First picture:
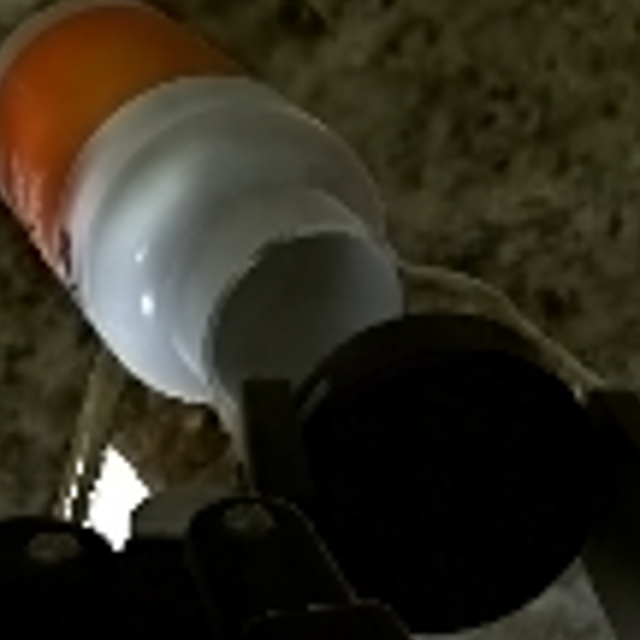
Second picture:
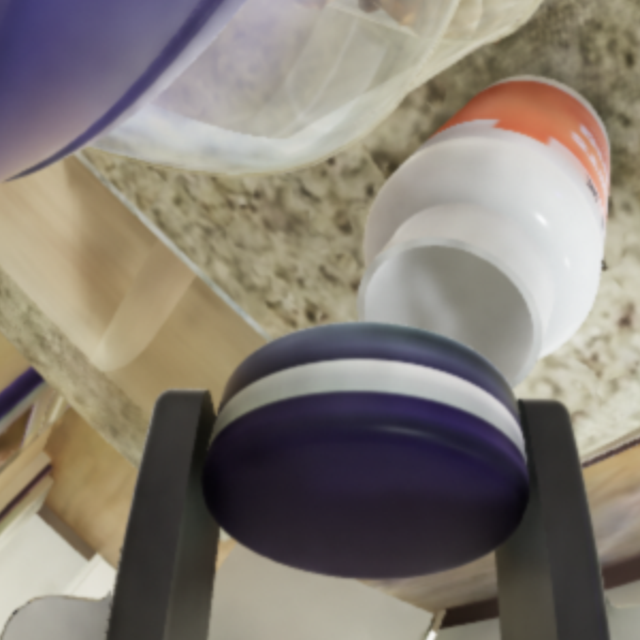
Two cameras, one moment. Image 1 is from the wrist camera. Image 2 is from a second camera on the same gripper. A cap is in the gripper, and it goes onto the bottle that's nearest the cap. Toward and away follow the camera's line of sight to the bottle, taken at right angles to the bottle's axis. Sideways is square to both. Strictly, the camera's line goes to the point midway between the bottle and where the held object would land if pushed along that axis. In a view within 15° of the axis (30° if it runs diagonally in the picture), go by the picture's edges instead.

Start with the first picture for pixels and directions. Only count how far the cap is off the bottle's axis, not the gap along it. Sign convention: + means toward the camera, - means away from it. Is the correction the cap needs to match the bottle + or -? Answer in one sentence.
The correction is +.
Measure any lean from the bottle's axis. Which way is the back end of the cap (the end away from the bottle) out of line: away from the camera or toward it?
Toward it
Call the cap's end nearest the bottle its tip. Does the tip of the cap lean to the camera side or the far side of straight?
It leans to the far side, by 19°.
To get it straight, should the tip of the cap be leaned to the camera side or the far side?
Lean it 19° to the camera side.
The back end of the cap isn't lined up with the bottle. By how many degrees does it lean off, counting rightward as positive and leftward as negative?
-10°
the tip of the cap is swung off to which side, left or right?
right
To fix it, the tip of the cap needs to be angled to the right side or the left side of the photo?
It needs to be angled to the left side.
